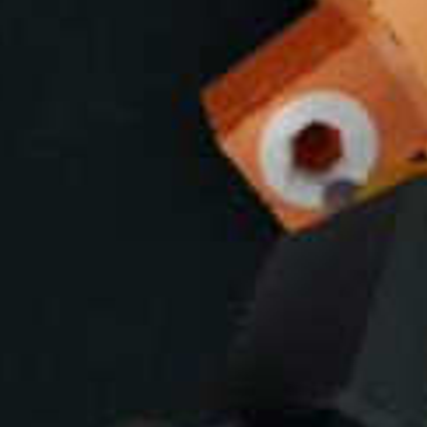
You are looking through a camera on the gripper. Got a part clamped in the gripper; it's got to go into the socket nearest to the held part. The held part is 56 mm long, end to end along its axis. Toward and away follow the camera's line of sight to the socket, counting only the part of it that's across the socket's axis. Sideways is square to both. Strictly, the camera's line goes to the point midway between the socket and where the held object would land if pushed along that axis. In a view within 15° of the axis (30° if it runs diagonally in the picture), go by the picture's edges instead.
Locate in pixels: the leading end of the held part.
(330, 191)
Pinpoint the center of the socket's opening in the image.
(318, 150)
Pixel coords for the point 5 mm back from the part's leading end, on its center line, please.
(345, 199)
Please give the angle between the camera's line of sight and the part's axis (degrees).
22.7°
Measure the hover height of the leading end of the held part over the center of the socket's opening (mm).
2 mm
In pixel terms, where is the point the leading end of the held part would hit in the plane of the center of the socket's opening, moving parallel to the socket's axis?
(327, 185)
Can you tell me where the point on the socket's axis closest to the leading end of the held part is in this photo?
(322, 155)
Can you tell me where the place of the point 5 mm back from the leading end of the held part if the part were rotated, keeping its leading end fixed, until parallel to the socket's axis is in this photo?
(340, 208)
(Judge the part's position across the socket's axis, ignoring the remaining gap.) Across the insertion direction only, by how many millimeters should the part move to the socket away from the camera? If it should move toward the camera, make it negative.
-5 mm
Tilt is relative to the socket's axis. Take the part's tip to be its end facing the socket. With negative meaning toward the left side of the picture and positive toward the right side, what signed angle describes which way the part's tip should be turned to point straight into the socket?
+11.6°
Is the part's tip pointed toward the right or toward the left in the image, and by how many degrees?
Toward the left, 11.6°
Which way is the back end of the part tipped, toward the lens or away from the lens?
Toward the lens
